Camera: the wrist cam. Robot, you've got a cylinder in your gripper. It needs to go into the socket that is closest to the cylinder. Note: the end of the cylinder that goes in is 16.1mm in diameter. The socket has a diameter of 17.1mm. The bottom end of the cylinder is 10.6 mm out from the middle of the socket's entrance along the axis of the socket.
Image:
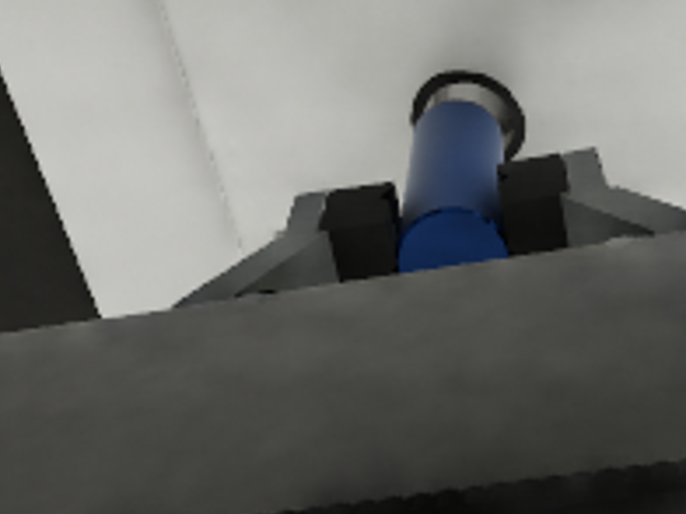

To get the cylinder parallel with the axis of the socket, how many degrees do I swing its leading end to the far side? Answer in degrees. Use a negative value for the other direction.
-15
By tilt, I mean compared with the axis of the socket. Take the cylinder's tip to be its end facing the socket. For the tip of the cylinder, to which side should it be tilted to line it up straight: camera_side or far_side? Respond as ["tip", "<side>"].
["tip", "camera_side"]
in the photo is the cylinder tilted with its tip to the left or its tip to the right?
left
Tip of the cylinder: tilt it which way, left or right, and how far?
7° to the right
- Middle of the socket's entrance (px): [468, 124]
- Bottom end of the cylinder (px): [457, 141]
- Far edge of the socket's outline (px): [452, 159]
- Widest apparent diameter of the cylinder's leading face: 90 px
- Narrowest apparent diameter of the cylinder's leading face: 85 px
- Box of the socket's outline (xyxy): [423, 83, 513, 163]
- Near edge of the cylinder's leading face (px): [473, 101]
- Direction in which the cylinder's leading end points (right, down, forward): [0.06, -0.33, 0.94]
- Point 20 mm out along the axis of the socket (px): [444, 179]
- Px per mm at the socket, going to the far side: 4.6
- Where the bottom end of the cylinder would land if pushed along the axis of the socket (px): [469, 113]
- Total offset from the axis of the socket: 2.3 mm
